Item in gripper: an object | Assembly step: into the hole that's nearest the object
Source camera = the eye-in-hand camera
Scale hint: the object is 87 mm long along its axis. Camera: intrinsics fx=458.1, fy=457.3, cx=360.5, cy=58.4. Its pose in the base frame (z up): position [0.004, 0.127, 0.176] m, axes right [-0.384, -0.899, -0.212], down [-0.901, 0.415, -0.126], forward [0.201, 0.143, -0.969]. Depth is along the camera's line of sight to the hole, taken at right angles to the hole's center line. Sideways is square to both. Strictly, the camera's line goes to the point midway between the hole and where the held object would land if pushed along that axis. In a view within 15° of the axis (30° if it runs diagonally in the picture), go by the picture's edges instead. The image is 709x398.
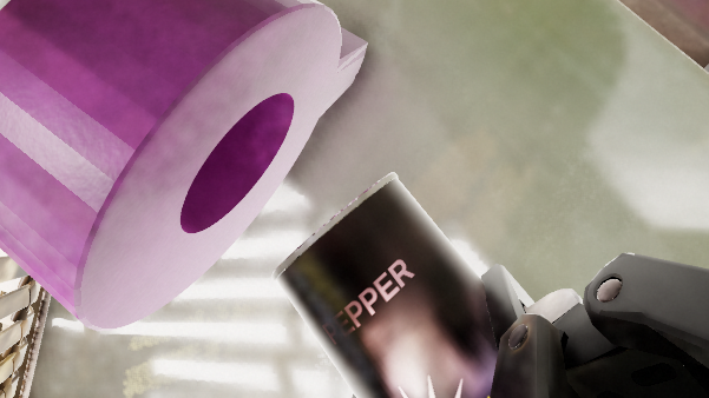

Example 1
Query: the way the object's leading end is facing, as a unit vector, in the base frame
[0.95, 0.31, -0.05]
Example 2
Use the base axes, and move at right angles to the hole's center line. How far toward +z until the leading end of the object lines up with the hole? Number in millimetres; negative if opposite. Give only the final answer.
11.0
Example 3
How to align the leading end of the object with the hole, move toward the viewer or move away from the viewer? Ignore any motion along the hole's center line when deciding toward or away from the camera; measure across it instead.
toward
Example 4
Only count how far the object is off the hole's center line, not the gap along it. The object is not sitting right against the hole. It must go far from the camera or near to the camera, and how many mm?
Near to the camera, by 11.3 mm.
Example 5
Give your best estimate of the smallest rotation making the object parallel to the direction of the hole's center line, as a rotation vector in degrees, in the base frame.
[2, -3, 18]
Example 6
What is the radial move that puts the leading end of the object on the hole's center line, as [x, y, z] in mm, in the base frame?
[1.7, -2.3, 11.0]
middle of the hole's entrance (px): (244, 161)
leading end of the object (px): (335, 221)
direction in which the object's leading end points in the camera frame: [-0.63, -0.72, 0.29]
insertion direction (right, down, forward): [-0.84, -0.49, 0.25]
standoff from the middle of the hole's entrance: 28.4 mm
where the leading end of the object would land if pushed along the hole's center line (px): (256, 166)
